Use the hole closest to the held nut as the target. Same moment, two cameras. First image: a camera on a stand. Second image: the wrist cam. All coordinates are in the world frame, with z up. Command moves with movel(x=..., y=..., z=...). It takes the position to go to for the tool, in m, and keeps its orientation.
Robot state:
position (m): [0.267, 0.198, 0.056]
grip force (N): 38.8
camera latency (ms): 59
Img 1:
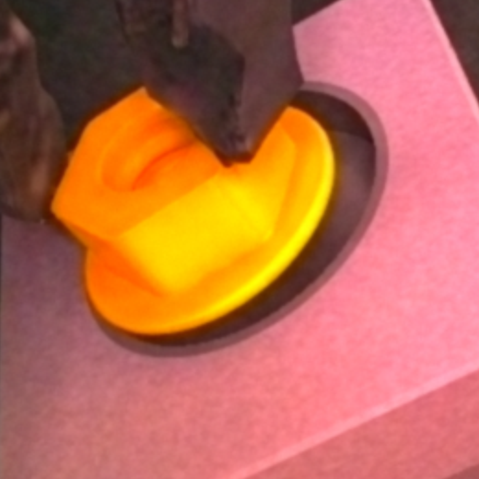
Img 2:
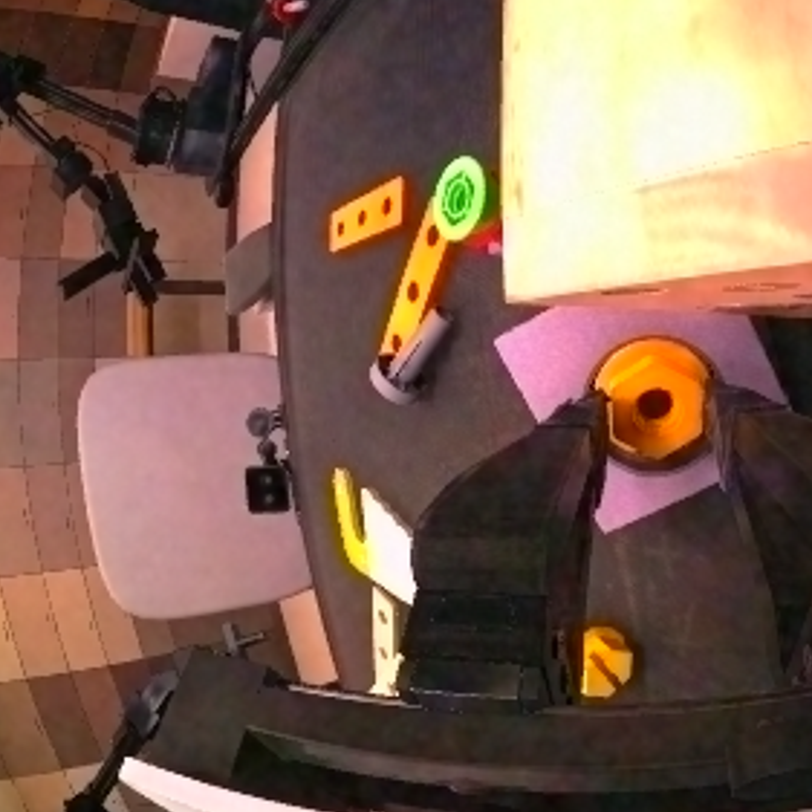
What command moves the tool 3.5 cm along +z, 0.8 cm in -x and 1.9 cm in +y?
movel(x=0.259, y=0.217, z=0.091)
